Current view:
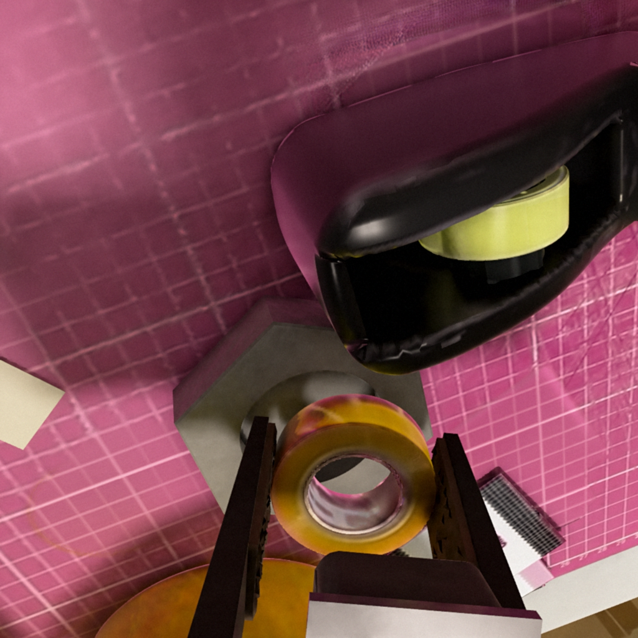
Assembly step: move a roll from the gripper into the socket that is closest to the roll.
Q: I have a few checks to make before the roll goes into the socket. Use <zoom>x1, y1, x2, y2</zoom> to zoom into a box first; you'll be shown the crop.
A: <zoom>190, 260, 510, 580</zoom>
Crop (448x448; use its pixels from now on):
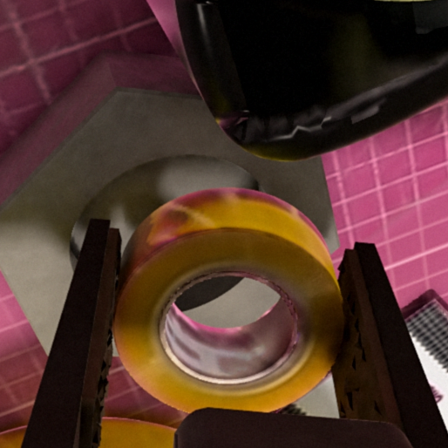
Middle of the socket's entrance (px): (173, 239)
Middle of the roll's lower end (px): (225, 280)
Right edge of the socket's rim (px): (269, 203)
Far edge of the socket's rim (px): (198, 306)
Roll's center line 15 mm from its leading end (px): (228, 326)
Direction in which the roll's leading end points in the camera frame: [0.01, -0.38, 0.92]
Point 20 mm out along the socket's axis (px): (194, 303)
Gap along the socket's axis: 18 mm
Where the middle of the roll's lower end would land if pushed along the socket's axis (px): (203, 224)
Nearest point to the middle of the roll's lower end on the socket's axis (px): (192, 296)
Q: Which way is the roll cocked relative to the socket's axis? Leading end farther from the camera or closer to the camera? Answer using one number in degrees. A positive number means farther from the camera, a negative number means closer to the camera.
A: 12
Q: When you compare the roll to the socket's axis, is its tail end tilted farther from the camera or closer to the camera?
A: Closer
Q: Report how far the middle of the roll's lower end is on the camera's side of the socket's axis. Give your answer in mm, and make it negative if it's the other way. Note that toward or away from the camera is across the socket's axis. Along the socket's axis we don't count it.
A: 1
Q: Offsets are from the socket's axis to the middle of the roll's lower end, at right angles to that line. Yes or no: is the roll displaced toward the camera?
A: Yes
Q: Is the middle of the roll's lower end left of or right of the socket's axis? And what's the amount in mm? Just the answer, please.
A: Right, 8 mm
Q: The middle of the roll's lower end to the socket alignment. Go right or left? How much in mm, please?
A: Left, 8 mm
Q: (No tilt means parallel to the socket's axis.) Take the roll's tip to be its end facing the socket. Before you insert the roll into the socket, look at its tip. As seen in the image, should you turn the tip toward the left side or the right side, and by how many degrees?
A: The left side, 11 degrees
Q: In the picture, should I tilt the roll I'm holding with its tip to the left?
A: Yes
